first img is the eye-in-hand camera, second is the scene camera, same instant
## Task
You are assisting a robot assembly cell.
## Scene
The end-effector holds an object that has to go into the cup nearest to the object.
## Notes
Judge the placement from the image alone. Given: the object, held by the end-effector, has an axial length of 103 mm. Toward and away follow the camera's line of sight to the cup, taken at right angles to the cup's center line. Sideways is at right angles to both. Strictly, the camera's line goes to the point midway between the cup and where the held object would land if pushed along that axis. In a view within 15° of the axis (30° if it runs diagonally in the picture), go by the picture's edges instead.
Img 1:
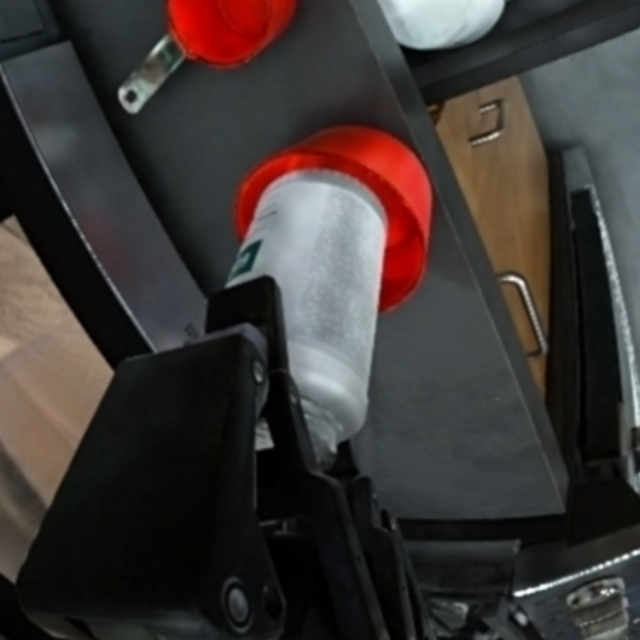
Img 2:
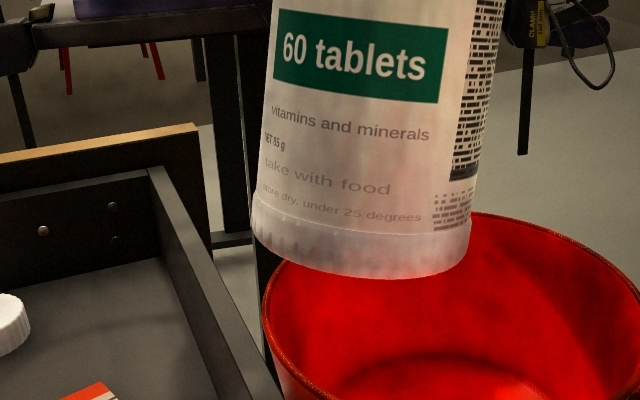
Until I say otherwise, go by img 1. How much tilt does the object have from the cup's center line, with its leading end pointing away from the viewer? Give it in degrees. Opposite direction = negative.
-1
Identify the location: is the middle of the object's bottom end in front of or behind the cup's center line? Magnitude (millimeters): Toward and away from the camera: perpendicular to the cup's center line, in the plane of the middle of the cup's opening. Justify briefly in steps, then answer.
Img 1: leading end at (323, 216), cup at (323, 242)
Img 2: leading end at (357, 244), cup at (451, 300)
Let g be the gap along the axis, d the offset away from img 1's camera, and s the offset to the right in img 1
s ≈ -6.6 mm
In img 1 it looks -8.7 mm out along the axis: 0.66 g + 0.75 d + 0.02 s = -8.7
In img 2 it looks 12.3 mm out along the axis: 0.83 g - 0.23 d + 0.51 s = 12.3
Solving: g = 12.6 mm, d = -22.5 mm
Final answer: 22.5 mm in front
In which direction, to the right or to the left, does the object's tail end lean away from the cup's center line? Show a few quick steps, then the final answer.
Leading end at (323, 216)
50 mm back along its center line: (298, 310)
If it were straight, that would be at (267, 291)
The difference has a component of 37.3 px to the right
At about 2.98 px/mm, that's 37.3 / 2.98 = 12.5 mm
Its tail end leans asin(12.5 / 50) = 14° that way, so its leading end points to the left
Final answer: Right
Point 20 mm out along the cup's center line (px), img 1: (306, 267)
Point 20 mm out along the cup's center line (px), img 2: (453, 228)
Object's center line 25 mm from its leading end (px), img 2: (369, 145)
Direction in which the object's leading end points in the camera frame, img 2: [-0.11, 0.96, 0.26]
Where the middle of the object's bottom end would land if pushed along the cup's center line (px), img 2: (358, 287)
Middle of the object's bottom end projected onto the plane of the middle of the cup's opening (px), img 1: (334, 201)
